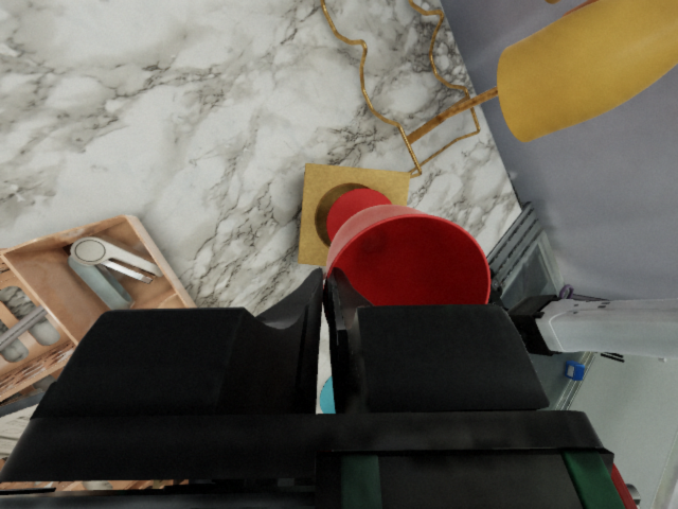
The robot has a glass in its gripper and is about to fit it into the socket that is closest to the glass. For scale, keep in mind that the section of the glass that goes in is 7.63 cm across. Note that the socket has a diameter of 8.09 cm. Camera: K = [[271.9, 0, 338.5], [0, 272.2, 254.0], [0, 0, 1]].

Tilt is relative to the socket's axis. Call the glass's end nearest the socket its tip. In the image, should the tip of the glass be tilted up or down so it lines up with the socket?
down
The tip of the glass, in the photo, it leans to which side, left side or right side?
left
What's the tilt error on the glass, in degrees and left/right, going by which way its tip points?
5° left
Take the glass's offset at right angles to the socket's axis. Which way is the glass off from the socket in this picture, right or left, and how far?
Right, 12.1 mm
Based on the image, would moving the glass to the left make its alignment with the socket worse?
No
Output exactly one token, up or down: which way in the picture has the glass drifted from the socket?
down
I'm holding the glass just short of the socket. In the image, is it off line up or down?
down
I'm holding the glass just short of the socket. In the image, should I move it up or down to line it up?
up
